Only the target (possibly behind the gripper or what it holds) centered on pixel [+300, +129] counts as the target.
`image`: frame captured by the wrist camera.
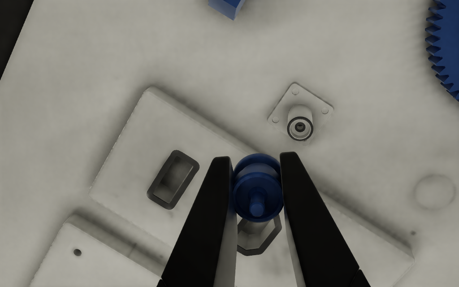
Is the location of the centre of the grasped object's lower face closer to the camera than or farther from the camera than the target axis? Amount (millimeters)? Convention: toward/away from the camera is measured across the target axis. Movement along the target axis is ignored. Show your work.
Leading end at (258, 177), target at (300, 129)
Gap along the axis ≈ 28.7 mm
Pushed straight on, it lands at (265, 141)
Its miss has a component of 15.4 px farther from the camera
Scale that way ≈ 2.89 px/mm
Offset = 15.4 / 2.89 = 5.3 mm
Answer: farther, 5.3 mm
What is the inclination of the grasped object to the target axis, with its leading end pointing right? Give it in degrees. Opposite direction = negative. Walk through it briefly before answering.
Leading end at (258, 177)
20 mm back along its center line: (257, 206)
If it were straight, that would be at (252, 213)
The difference has a component of 4.8 px right
At about 4.28 px/mm, that's 4.8 / 4.28 = 1.1 mm
Its tail end leans asin(1.1 / 20) = 3° that way, so its leading end points left
Answer: -3
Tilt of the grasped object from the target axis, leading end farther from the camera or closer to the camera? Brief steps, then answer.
If it were straight, the grasped object would be seen about 25° from end-on
It's seen about 19° from end-on
Its tail end leans 25 - 19 = 6° closer to the camera, so its leading end points farther from the camera
Answer: farther
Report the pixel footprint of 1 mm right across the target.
3.1
